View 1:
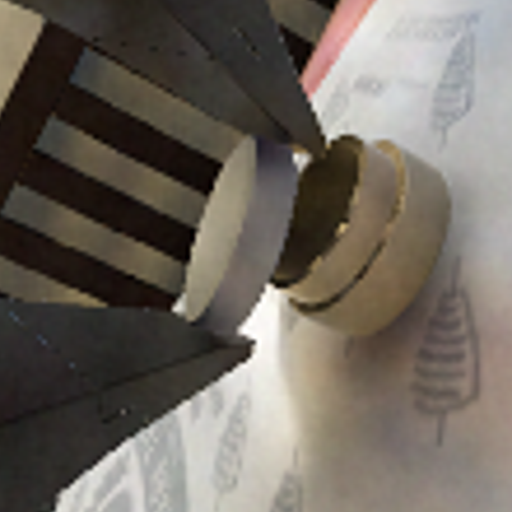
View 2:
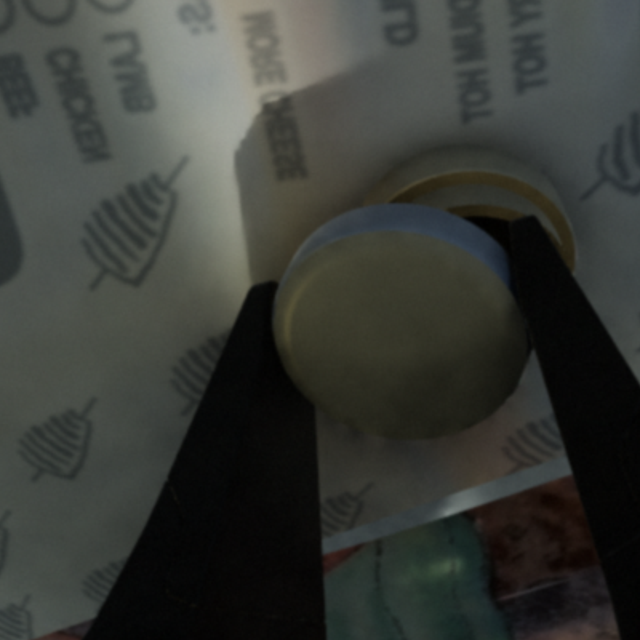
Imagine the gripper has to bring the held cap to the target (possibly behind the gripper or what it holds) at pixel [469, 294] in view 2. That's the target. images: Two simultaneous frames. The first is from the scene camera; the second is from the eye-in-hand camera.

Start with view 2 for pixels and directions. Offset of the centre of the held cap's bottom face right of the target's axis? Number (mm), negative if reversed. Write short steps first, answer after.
Leading end at (404, 314), target at (469, 294)
Gap along the axis ≈ 5.8 mm
Pushed straight on, it lands at (403, 294)
Its miss has a component of 65.8 px left
Scale that way ≈ 6.07 px/mm
Offset = 65.8 / 6.07 = 10.8 mm
So: -10.8
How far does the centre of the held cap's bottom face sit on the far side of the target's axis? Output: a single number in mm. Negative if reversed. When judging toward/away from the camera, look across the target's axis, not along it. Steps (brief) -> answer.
View 2: leading end at (404, 314), target at (469, 294)
View 1: leading end at (255, 240), target at (310, 210)
Let g be the gap along the axis, d the offset away from view 2's camera, and s the offset to the right in view 2
s ≈ -10.8 mm
In view 2 it looks 1.0 mm out along the axis: 0.58 g + 0.81 d + 0.06 s = 1.0
In view 1 it looks 6.7 mm out along the axis: 0.92 g - 0.39 d - 0.05 s = 6.7
Solving: g = 5.8 mm, d = -2.1 mm
So: -2.1
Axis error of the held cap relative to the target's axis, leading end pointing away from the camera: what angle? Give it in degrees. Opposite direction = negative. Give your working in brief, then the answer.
Leading end at (404, 314)
10 mm back along its center line: (396, 352)
If it were straight, that would be at (407, 355)
The difference has a component of 3.9 px toward the camera
At about 5.27 px/mm, that's 3.9 / 5.27 = 0.7 mm
Its tail end leans asin(0.7 / 10) = 4° that way, so its leading end points away from the camera
So: 4
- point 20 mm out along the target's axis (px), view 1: (224, 163)
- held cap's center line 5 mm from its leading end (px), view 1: (232, 232)
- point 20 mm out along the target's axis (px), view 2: (486, 374)
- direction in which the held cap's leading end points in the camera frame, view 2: [0.14, -0.53, 0.84]
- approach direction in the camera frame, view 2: [-0.03, -0.57, 0.82]
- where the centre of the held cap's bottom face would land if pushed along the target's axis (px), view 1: (279, 252)
